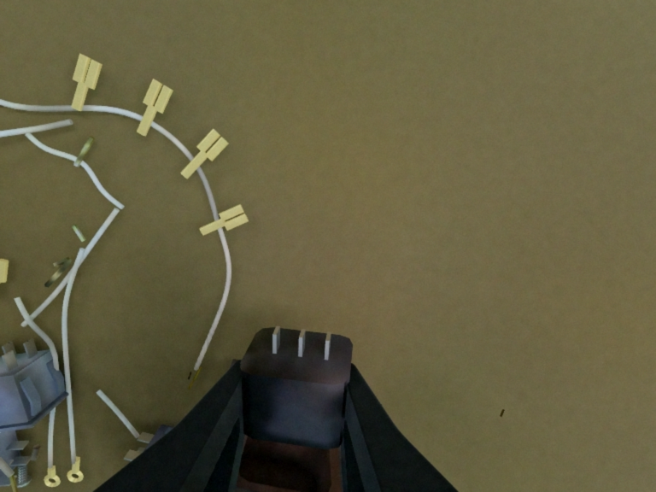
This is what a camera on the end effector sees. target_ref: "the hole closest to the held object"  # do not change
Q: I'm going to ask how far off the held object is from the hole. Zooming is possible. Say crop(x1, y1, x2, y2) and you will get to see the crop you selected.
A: crop(120, 222, 390, 492)
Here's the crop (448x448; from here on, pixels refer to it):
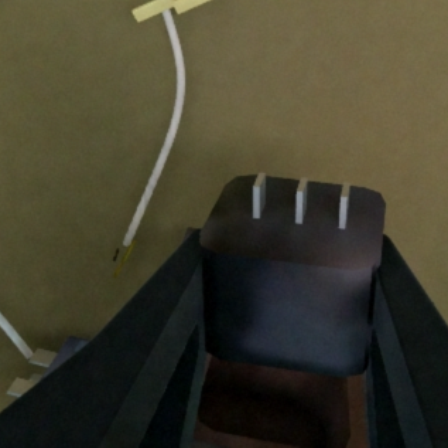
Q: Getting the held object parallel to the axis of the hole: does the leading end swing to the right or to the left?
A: Left
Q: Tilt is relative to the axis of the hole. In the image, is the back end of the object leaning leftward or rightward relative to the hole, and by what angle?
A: Leftward, 13°
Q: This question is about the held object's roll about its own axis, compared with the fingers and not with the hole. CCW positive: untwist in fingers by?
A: +9°
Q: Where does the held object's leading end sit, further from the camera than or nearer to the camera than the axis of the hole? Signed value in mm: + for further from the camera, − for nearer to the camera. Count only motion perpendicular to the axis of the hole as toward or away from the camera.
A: -11.5
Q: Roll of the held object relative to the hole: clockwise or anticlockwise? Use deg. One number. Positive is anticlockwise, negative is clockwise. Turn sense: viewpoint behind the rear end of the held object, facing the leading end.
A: -9
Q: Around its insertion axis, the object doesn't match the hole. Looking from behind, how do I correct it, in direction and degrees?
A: Counter-clockwise by 9°
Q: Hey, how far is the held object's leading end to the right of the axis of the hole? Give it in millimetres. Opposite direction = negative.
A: -1.1
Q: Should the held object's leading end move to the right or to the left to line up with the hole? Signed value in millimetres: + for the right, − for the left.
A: 1.1
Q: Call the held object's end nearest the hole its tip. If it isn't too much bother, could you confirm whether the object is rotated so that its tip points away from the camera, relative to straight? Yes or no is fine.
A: Yes
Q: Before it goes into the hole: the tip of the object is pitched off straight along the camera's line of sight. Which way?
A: Away from the lens
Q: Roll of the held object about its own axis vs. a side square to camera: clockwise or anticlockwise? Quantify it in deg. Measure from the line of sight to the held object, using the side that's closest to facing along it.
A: Clockwise, 10°
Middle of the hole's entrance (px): [276, 389]
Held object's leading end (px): [294, 317]
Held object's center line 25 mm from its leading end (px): [298, 197]
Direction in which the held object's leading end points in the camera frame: [-0.05, 0.93, 0.35]
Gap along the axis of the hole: 27.3 mm
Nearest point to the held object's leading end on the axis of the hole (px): [313, 279]
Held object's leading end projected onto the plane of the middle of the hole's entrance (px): [255, 435]
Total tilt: 15°
